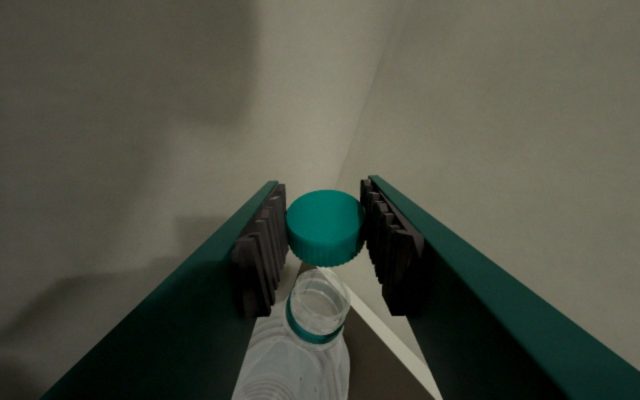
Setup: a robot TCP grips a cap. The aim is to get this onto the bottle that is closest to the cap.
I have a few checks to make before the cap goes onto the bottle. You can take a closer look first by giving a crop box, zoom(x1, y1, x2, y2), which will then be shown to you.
zoom(200, 160, 380, 340)
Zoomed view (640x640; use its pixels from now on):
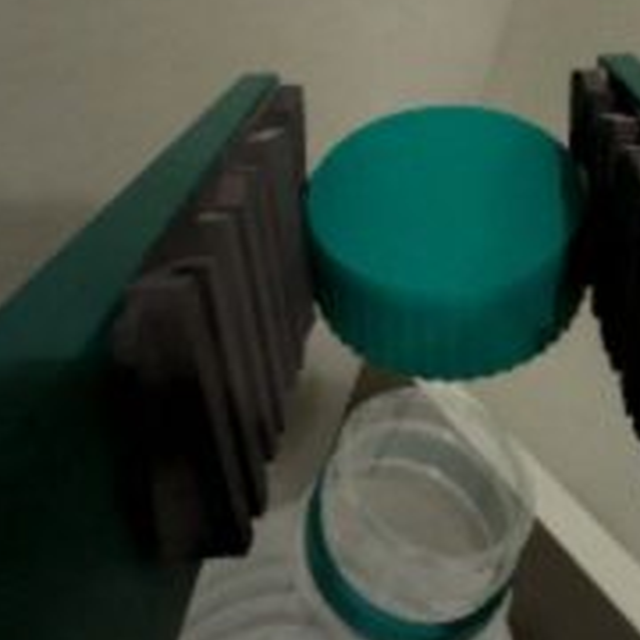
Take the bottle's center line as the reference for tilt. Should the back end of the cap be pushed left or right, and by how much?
Right, 15°
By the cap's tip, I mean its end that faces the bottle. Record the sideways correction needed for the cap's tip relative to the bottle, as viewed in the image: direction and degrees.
Left, 15°
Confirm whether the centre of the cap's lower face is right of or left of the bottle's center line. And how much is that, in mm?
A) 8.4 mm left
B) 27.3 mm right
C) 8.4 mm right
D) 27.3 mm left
A
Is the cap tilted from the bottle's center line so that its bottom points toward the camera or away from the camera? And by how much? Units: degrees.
Away, 20 deg
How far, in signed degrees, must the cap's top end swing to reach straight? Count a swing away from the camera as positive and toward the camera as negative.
+20°
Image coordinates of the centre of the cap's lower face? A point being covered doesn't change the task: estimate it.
(448, 260)
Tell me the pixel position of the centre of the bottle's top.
(439, 463)
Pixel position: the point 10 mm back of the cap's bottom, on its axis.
(445, 197)
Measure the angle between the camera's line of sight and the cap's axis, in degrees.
42 deg
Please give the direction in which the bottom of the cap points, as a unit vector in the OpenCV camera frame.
[0.06, 0.79, 0.61]
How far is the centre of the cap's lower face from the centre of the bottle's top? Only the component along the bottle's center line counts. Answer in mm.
30.4 mm
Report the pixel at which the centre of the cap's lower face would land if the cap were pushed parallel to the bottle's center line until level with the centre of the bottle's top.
(380, 442)
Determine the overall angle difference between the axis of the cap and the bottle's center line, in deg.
25 deg
